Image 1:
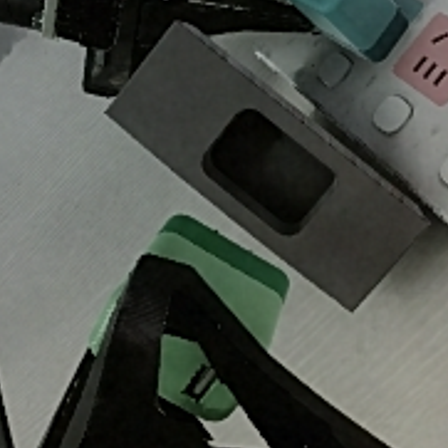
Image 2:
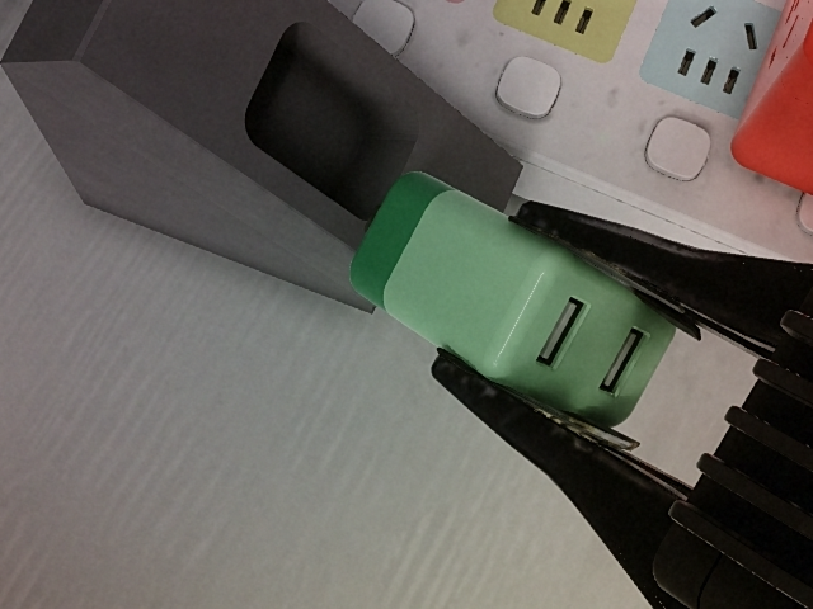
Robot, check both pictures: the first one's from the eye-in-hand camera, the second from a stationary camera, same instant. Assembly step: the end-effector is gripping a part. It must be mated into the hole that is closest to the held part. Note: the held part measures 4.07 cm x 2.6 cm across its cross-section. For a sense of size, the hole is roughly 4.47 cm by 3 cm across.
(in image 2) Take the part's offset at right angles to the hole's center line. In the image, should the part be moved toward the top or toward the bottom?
Top

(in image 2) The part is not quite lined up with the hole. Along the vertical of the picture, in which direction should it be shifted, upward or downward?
Upward

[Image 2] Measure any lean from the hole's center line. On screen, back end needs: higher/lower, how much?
Higher, 15°

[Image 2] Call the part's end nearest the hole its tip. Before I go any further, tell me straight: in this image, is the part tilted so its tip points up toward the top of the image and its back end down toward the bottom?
Yes

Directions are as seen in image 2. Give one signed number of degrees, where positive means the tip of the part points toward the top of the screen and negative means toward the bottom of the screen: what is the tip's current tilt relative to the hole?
15

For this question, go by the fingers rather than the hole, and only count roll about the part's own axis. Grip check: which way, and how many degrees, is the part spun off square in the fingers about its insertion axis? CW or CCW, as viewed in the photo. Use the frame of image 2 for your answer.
CCW 2°

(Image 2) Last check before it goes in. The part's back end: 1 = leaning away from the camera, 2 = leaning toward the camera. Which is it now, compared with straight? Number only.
2

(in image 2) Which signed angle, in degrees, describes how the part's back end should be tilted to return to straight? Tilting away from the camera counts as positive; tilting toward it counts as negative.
+3°

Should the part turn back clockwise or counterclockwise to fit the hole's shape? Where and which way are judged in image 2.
clockwise

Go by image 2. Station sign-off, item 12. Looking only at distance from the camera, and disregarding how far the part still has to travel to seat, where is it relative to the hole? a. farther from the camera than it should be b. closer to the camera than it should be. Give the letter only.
b
